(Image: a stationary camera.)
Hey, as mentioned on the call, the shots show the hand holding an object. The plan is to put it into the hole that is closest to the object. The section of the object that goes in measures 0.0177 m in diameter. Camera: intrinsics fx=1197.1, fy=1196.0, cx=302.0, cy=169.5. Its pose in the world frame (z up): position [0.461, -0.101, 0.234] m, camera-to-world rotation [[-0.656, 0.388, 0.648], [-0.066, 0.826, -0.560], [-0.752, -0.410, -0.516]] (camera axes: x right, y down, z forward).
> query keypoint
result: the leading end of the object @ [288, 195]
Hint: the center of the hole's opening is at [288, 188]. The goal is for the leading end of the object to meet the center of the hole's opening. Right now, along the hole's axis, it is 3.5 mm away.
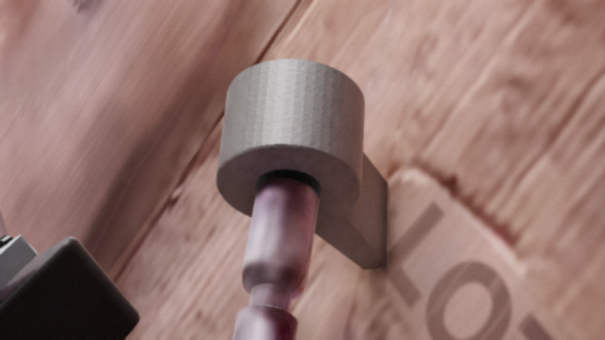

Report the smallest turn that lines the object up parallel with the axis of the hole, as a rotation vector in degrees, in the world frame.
[-3, 0, 2]
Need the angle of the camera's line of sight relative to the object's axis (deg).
56.8
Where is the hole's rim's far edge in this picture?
[286, 206]
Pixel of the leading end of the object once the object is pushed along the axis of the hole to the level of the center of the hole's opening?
[289, 184]
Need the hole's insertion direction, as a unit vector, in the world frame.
[0.00, -1.00, 0.00]
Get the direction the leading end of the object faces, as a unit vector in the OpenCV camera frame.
[0.13, -0.81, 0.57]
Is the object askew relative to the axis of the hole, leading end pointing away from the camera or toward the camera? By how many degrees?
0.5° away
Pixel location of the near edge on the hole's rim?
[290, 169]
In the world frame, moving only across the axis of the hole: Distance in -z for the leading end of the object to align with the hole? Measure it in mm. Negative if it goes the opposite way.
1.0
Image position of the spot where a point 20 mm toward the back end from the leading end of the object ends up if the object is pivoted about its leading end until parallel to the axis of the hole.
[282, 257]
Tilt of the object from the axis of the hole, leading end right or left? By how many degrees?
4.0° right
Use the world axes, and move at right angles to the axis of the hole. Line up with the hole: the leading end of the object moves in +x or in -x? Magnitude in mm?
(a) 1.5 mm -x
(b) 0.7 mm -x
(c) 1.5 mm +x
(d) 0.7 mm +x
c
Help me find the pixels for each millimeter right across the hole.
3.5
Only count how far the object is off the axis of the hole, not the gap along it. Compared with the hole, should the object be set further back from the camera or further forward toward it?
Further back
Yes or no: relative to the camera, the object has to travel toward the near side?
No
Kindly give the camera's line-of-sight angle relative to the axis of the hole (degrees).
56.9
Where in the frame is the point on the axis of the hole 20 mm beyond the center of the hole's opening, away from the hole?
[283, 249]
